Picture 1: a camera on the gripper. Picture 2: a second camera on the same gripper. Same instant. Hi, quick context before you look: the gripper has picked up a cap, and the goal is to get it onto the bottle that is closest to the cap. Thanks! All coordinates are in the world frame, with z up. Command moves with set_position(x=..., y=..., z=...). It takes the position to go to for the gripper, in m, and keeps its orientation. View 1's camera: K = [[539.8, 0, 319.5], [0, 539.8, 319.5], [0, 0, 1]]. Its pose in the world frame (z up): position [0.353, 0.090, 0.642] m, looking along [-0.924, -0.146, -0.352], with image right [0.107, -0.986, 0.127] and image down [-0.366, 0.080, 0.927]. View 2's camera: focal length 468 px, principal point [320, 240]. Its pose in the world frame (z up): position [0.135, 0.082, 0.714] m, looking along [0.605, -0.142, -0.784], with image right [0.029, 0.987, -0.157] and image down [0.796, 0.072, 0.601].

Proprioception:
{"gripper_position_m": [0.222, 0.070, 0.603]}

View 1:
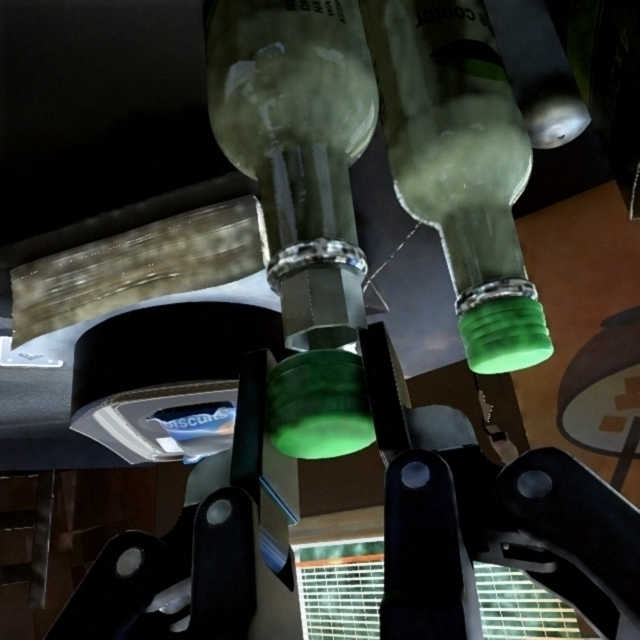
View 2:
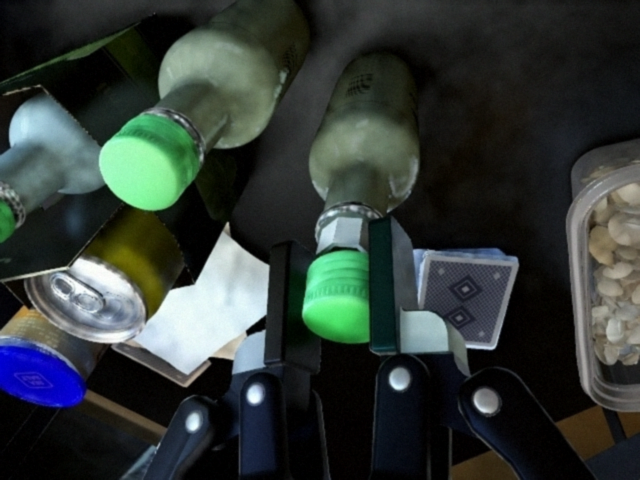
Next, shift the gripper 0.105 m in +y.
set_position(x=0.222, y=0.175, z=0.603)
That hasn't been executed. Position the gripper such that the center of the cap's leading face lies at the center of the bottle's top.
set_position(x=0.226, y=0.068, z=0.596)
